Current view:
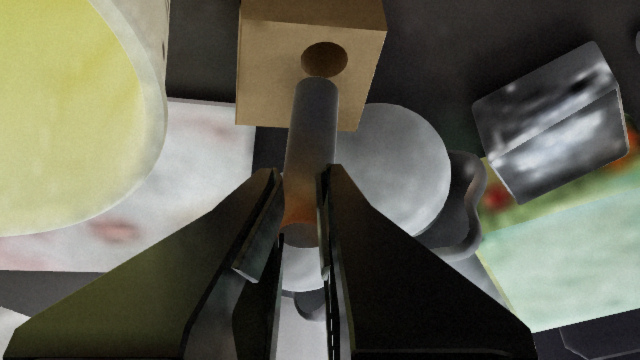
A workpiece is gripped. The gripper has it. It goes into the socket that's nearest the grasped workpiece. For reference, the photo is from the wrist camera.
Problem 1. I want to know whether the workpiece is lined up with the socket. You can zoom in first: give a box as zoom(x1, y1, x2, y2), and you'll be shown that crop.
zoom(210, 0, 430, 220)
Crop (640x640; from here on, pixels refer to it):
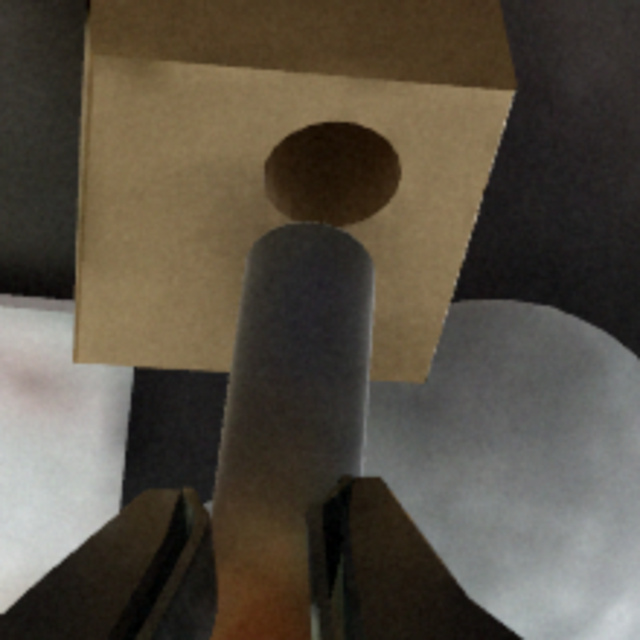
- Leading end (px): [310, 267]
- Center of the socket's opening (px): [331, 176]
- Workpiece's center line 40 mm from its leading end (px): [276, 606]
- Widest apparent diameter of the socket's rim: 140 px
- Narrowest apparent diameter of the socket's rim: 105 px
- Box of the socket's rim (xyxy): [262, 121, 401, 228]
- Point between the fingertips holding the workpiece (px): [278, 566]
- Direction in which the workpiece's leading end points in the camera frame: [0.07, -0.80, 0.60]
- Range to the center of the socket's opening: 16.8 cm
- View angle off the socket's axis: 42°
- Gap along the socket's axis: 9.6 mm
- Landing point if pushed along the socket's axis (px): [304, 199]
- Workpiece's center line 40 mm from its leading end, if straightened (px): [338, 609]

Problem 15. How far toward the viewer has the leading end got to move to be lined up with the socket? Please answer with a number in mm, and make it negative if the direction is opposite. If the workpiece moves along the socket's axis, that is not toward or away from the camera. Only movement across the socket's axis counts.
2.7

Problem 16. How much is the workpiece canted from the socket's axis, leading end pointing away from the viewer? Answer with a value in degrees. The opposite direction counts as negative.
1

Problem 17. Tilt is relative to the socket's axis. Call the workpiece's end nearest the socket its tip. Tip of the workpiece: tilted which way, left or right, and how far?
7° to the right

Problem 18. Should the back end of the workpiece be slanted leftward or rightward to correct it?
It should be slanted rightward.
